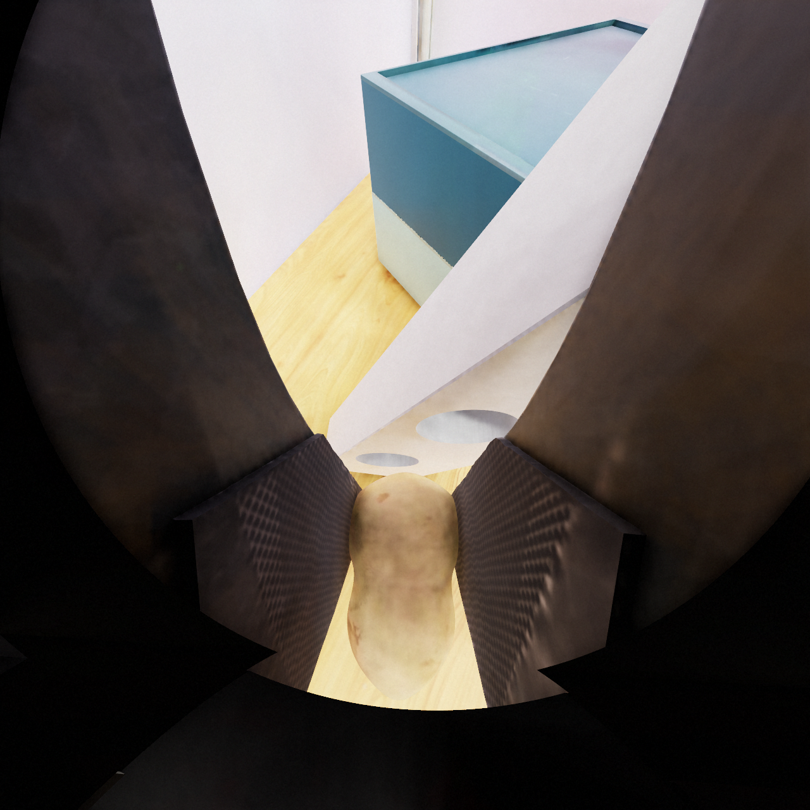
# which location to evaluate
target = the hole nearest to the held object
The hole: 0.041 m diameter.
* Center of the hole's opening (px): (466,429)
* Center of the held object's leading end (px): (406,472)
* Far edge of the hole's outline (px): (462,443)
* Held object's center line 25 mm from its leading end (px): (403,550)
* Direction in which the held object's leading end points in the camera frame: [0.04, -0.91, 0.42]
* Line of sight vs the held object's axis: 80°
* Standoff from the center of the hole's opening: 18.4 mm
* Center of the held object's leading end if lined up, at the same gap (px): (469,476)
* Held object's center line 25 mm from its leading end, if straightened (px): (404,550)
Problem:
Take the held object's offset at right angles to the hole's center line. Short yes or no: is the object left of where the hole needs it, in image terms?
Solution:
Yes
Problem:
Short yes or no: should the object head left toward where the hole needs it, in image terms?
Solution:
No
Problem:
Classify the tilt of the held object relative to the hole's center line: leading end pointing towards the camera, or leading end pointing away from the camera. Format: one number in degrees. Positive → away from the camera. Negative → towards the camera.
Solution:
0
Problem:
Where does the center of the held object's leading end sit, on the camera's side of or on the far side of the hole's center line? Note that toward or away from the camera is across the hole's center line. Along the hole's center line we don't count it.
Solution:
Camera's side
